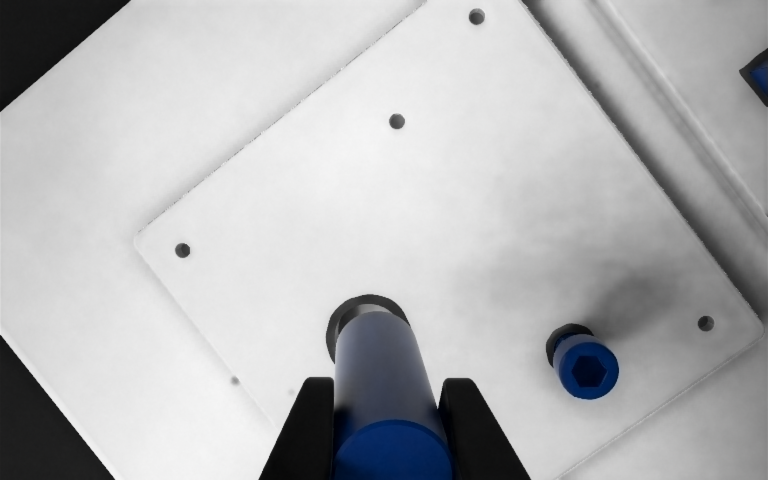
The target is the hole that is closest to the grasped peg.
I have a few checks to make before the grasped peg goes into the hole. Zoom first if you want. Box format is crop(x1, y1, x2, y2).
crop(170, 90, 560, 480)
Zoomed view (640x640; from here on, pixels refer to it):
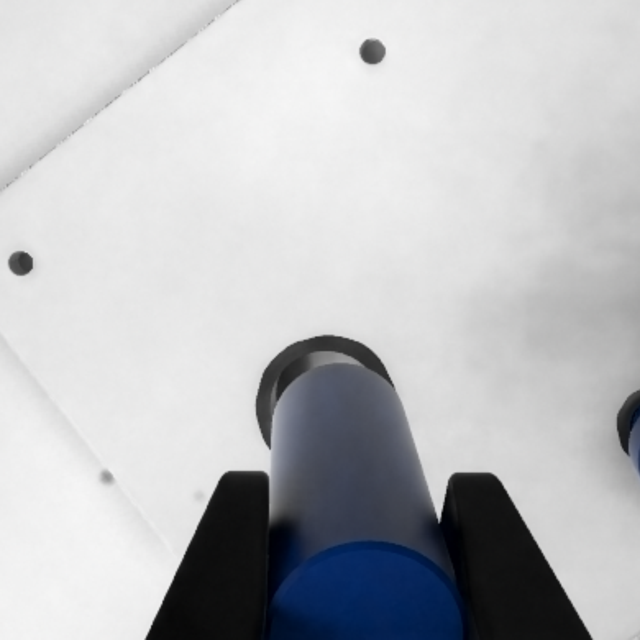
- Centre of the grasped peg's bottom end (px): (339, 426)
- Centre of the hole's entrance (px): (326, 407)
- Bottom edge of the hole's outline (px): (326, 463)
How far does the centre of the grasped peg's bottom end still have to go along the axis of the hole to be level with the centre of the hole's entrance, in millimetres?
Unclear when looking along the axis: roughly 23 to 41 mm. A look from the side would help.
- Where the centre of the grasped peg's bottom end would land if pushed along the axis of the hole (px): (357, 369)
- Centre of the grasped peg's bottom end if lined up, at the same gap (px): (300, 472)
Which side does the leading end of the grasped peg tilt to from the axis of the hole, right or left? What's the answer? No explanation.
Left
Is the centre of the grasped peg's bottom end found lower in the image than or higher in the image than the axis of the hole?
Higher
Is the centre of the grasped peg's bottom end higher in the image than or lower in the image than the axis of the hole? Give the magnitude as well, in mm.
5.8 mm higher
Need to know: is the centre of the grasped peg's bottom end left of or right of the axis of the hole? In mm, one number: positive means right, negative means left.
+4.7
